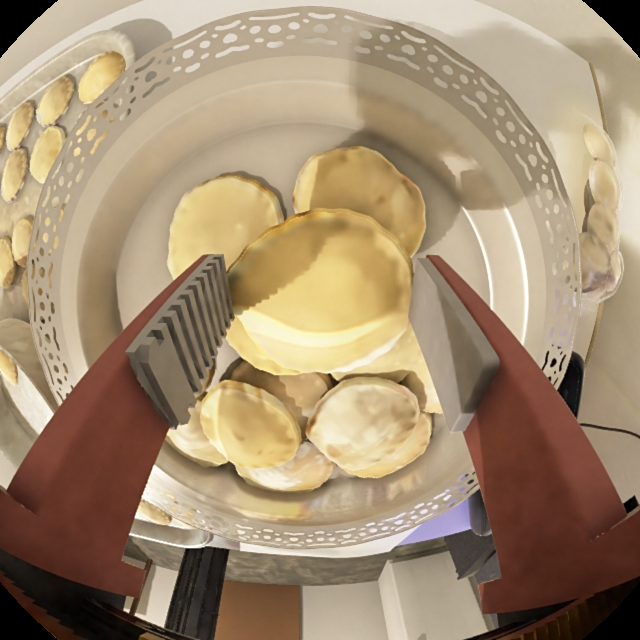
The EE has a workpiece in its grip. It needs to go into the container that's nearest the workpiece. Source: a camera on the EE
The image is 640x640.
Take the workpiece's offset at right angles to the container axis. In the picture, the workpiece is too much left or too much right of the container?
Too much right
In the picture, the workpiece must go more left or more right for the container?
More left
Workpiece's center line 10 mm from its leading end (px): [317, 310]
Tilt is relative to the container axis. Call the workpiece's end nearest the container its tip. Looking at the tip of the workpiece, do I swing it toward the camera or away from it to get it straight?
Away
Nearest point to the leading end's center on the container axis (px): [298, 367]
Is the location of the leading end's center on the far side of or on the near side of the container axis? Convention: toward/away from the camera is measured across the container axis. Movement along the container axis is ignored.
Near side
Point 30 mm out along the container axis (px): [297, 383]
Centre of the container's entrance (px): [300, 342]
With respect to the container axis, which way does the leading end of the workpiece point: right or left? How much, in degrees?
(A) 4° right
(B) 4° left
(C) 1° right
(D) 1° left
A
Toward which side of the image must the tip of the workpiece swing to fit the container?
Left
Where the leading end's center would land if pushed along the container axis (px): [317, 284]
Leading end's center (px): [319, 298]
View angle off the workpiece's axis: 18°
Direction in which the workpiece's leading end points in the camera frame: [0.03, -0.39, 0.92]
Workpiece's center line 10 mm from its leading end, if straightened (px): [320, 307]
